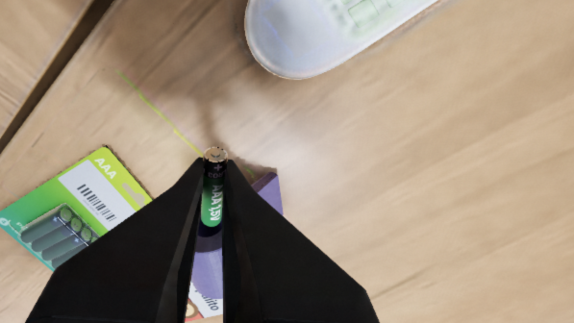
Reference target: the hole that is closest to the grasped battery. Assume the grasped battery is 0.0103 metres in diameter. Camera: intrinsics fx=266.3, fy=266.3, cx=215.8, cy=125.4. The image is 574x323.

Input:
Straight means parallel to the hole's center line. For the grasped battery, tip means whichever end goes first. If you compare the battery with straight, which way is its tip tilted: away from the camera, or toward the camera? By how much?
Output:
Away from the camera, 16 degrees

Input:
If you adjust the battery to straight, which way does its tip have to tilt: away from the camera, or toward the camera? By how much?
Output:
Toward the camera, 16 degrees

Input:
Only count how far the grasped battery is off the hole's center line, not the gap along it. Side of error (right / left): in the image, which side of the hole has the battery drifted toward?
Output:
Right

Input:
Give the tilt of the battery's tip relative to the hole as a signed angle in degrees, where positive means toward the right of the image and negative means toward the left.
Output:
-11°

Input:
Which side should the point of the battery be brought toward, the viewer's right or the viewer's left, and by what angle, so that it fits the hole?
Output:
The viewer's right, 11°

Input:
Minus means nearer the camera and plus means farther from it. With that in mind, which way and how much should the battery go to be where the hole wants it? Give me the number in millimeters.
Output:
+2.1 mm

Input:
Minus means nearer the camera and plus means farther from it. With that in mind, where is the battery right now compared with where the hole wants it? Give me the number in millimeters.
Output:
-2.1 mm
